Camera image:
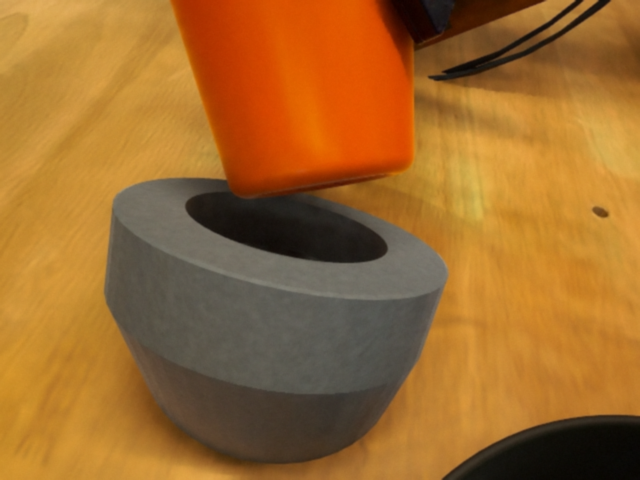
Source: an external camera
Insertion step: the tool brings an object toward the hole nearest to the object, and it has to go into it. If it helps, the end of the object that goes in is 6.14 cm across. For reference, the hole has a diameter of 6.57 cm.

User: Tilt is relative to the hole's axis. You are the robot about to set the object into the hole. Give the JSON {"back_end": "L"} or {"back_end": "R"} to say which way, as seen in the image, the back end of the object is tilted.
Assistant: {"back_end": "L"}

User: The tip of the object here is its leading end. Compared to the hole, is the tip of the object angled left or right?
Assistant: Right.

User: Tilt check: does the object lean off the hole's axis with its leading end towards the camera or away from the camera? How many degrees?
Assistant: towards, 13 deg
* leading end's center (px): (323, 186)
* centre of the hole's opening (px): (289, 221)
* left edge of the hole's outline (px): (190, 198)
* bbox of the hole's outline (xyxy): [185, 191, 387, 262]
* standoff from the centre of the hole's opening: 14 mm
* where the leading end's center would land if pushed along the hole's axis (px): (312, 229)
